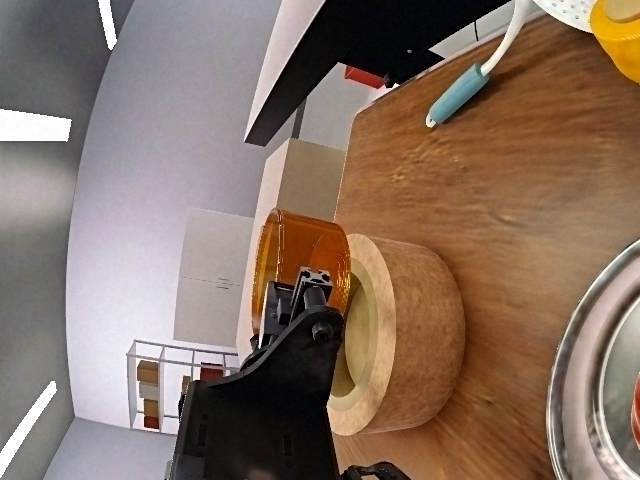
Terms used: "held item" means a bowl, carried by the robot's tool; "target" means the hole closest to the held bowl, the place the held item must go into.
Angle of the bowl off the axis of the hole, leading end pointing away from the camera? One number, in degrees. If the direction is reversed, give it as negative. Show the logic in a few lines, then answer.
If it were straight, the bowl would be seen about 69° from end-on
It's seen about 70° from end-on
Its rear end leans 70 - 69 = 1° farther from the camera, so its leading end points closer to the camera
Answer: -1
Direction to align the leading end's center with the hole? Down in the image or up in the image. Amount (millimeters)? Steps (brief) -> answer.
Leading end at [325, 283], hole at [338, 333]
Gap along the axis ≈ 12.0 mm
Pushed straight in, it lands at [342, 285]
Its miss has a component of 48.8 px up in the image
Scale that way ≈ 1.53 px/mm
Offset = 48.8 / 1.53 = 31.9 mm
Answer: 31.9 mm down
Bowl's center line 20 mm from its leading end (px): [295, 279]
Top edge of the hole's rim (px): [343, 270]
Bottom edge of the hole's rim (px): [332, 395]
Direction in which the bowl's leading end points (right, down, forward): [0.94, 0.16, 0.31]
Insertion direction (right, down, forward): [0.93, 0.16, 0.32]
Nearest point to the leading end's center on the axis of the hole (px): [320, 332]
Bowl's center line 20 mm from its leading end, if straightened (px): [295, 279]
